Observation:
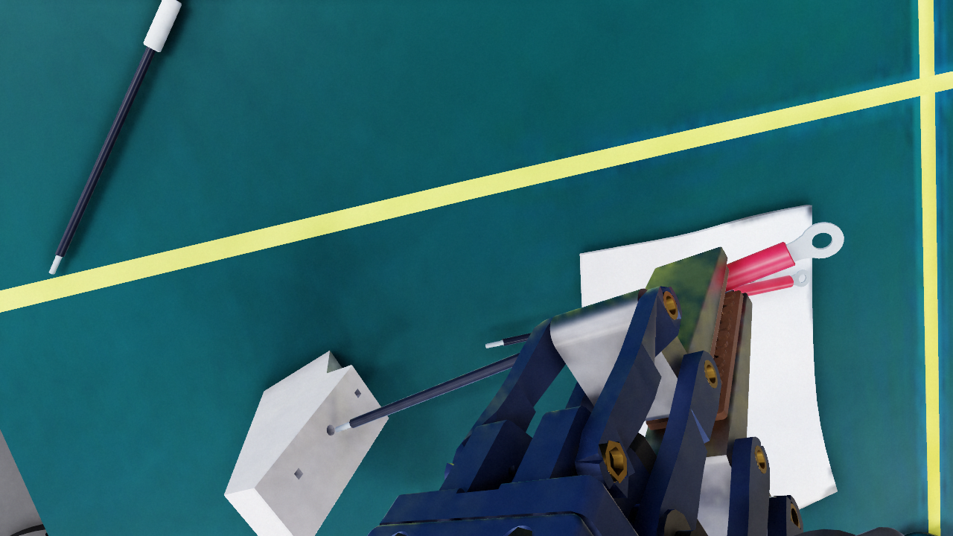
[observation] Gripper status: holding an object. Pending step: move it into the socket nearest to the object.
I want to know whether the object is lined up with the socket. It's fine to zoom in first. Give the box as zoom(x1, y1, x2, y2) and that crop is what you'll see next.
zoom(280, 380, 380, 480)
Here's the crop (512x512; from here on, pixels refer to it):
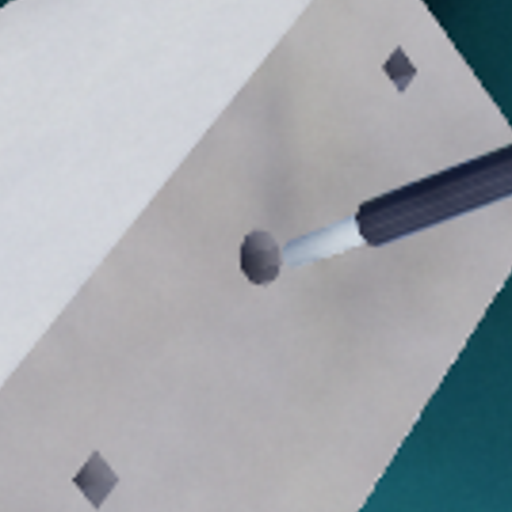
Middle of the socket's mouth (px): (260, 257)
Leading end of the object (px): (292, 254)
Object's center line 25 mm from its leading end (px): (502, 173)
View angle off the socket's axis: 44°
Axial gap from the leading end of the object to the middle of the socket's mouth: 2.1 mm
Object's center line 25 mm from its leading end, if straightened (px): (509, 195)
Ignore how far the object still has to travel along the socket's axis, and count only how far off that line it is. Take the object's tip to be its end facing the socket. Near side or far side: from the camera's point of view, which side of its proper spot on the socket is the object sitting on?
Far side
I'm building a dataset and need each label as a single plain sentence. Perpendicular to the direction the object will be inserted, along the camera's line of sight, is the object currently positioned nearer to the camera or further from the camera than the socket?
It is positioned further from the camera.
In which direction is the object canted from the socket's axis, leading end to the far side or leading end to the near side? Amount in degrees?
0°
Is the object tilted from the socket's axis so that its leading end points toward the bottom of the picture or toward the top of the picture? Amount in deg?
Down, 4°
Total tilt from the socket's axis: 4°
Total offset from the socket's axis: 1.7 mm
